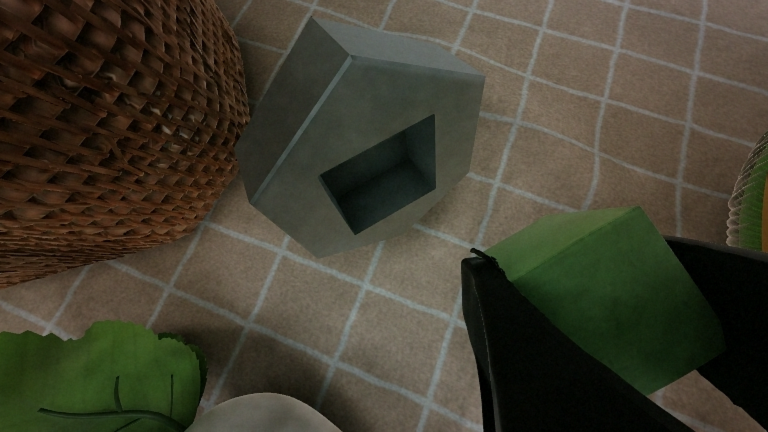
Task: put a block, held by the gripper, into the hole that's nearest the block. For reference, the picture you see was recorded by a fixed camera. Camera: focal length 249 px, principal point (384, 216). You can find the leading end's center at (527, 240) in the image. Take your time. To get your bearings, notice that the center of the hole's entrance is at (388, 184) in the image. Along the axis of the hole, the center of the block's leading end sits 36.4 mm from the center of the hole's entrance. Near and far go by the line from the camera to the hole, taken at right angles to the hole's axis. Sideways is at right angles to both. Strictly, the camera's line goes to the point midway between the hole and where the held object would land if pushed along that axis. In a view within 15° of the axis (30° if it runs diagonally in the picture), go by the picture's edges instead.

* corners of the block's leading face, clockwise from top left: (459, 265), (545, 213), (639, 201), (497, 284)
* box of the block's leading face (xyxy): [459, 201, 639, 284]
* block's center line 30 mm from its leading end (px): (589, 337)
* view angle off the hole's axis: 54°
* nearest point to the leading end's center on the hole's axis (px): (457, 279)
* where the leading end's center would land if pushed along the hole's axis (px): (448, 161)

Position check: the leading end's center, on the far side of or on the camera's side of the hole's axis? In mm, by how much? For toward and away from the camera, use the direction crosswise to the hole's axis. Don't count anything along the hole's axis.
far side, 14.0 mm

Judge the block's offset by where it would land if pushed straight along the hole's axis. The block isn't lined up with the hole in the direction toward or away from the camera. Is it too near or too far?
Too far

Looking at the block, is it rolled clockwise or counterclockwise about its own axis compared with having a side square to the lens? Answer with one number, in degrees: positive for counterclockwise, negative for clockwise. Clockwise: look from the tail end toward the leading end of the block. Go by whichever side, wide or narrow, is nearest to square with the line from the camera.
-22

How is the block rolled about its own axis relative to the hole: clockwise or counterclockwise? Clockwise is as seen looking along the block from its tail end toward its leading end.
counterclockwise

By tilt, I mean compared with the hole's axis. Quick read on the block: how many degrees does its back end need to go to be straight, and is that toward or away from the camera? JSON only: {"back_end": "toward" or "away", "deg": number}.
{"back_end": "toward", "deg": 24}

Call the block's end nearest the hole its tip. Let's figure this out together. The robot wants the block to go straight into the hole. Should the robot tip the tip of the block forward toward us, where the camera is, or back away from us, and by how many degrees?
Back away from us, 24 degrees.
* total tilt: 25°
